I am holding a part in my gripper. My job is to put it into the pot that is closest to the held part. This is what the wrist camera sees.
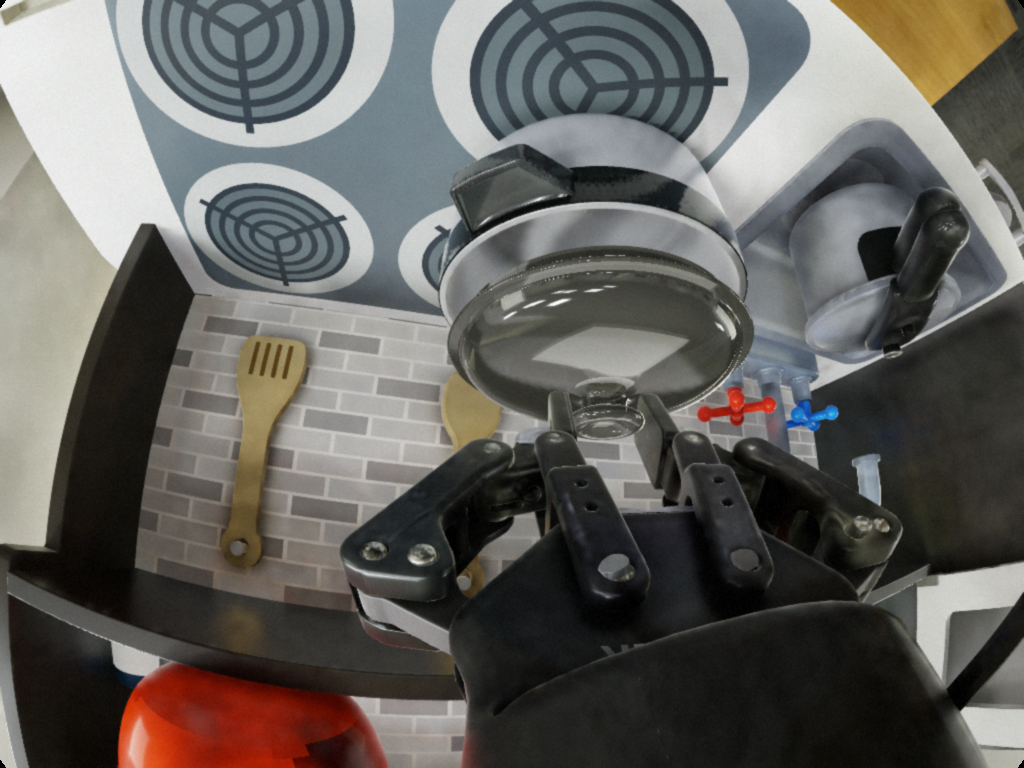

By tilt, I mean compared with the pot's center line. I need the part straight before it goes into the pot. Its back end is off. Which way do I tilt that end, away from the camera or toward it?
Away from the camera.
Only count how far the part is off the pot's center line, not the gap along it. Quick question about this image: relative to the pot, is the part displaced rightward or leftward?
It's displaced rightward.
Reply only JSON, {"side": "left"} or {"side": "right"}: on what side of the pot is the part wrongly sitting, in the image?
{"side": "right"}
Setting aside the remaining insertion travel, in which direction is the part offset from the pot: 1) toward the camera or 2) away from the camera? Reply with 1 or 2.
2
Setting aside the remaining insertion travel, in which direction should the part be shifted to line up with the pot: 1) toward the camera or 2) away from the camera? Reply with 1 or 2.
1
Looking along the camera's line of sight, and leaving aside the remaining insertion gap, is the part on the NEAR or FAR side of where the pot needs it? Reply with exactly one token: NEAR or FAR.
FAR
